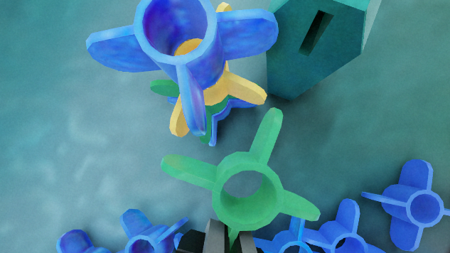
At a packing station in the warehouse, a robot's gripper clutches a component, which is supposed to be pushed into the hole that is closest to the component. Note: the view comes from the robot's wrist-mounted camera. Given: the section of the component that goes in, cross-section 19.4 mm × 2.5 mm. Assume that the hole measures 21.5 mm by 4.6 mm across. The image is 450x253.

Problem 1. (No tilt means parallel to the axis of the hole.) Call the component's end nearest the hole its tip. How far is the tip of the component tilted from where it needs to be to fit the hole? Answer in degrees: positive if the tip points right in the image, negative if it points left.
+1.6°

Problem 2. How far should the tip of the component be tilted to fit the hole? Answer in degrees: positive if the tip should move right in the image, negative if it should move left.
-1.6°

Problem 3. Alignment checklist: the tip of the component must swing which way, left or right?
left

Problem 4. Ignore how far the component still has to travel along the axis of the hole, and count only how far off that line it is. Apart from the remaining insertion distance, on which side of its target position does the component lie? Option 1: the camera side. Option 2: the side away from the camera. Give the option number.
1

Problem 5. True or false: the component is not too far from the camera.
True

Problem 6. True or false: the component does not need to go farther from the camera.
False

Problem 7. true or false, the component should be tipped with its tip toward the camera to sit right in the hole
false

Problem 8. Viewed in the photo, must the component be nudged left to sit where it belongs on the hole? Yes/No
No
